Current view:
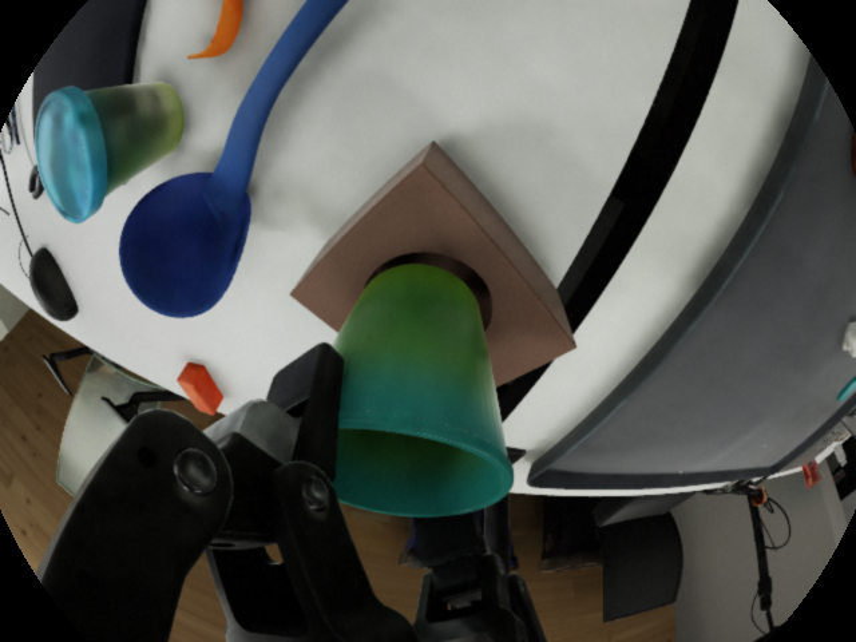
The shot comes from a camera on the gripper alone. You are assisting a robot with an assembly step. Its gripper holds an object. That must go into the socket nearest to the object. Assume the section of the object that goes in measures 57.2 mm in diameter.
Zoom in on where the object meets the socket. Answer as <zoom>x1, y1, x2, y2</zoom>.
<zoom>260, 140, 690, 570</zoom>
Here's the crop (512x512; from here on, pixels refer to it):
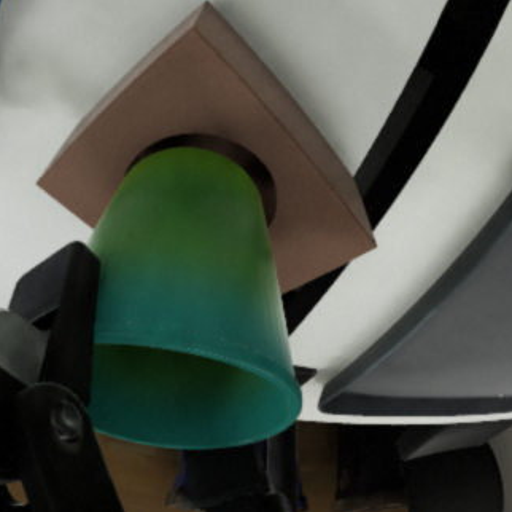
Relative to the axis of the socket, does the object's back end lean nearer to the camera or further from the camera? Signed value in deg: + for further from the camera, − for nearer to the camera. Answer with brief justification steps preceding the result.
If it were straight, the object would be seen about 40° from end-on
It's seen about 39° from end-on
Its back end leans 40 - 39 = 1° nearer to the camera, so its leading end points further from the camera
Final answer: -1
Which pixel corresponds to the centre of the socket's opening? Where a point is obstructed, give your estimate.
(198, 202)
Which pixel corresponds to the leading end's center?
(190, 206)
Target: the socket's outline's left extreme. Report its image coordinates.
(122, 190)
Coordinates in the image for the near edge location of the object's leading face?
(199, 145)
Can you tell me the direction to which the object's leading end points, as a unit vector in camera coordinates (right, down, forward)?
[0.08, -0.64, 0.77]
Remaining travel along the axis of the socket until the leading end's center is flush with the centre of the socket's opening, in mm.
3.2 mm
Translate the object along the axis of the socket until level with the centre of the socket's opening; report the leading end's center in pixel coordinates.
(191, 201)
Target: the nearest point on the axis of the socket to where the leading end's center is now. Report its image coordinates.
(197, 208)
